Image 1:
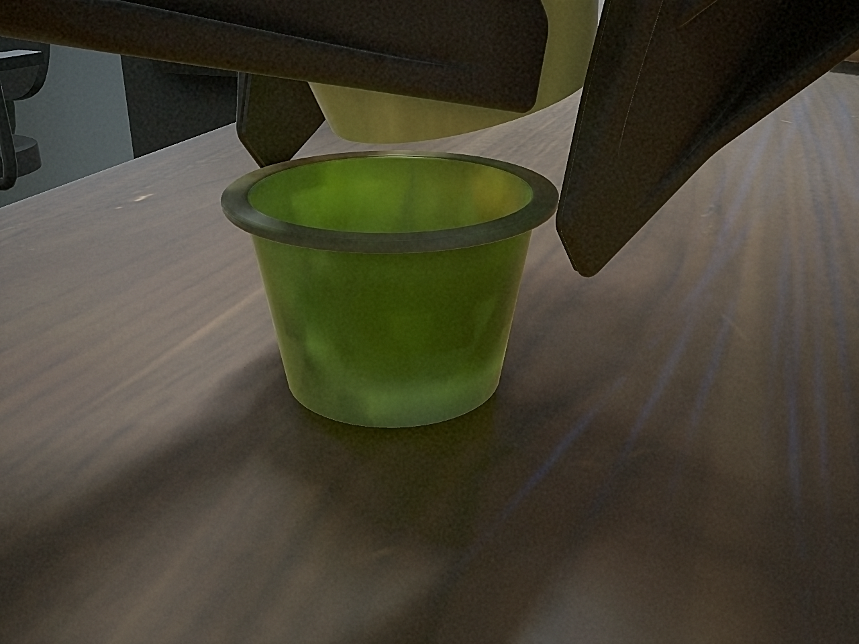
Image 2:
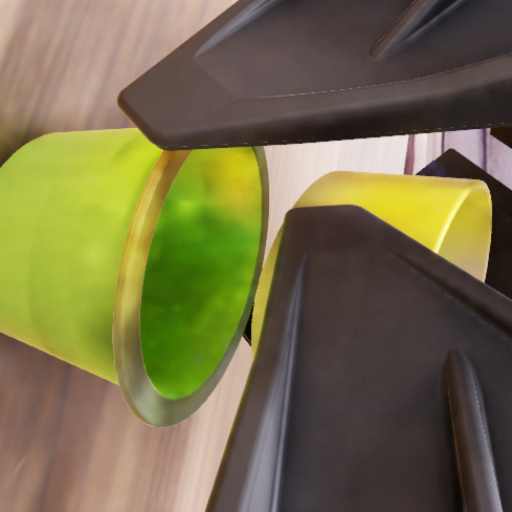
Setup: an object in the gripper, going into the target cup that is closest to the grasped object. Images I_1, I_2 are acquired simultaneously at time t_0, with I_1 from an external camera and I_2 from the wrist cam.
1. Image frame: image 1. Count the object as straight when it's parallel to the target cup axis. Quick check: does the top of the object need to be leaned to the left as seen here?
No.
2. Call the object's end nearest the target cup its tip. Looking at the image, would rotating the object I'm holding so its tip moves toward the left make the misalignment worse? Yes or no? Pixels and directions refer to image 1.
No
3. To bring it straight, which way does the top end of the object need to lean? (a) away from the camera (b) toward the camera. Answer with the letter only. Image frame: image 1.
a
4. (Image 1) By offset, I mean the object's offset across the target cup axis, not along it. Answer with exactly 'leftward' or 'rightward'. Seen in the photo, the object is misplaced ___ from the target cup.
rightward
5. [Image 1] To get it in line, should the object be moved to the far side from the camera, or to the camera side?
To the far side from the camera, 4.2 mm.
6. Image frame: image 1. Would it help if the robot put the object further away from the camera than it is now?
Yes
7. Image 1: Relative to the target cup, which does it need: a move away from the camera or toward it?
away
